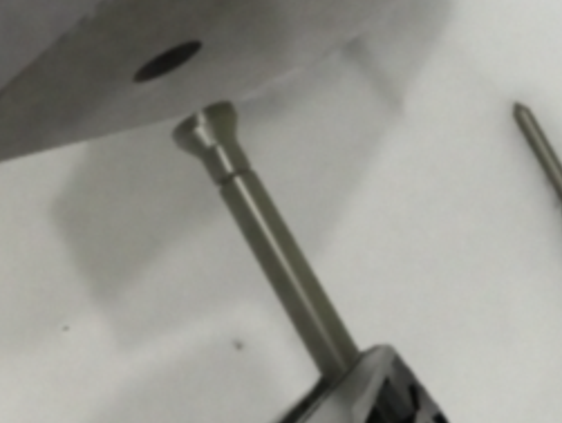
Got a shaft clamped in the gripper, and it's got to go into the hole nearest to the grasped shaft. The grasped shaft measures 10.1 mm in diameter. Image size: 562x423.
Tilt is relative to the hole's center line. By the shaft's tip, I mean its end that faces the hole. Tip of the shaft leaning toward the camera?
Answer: No
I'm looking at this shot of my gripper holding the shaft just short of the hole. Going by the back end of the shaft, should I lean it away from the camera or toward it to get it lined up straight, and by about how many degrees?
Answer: Away from the camera, 8°
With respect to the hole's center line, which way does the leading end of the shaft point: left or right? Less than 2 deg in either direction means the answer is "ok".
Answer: ok
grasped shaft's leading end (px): (200, 117)
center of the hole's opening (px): (167, 62)
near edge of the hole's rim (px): (162, 53)
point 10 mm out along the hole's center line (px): (201, 119)
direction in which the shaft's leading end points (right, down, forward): [-0.52, -0.81, 0.28]
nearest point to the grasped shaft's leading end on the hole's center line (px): (200, 117)
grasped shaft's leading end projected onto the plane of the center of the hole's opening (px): (168, 62)
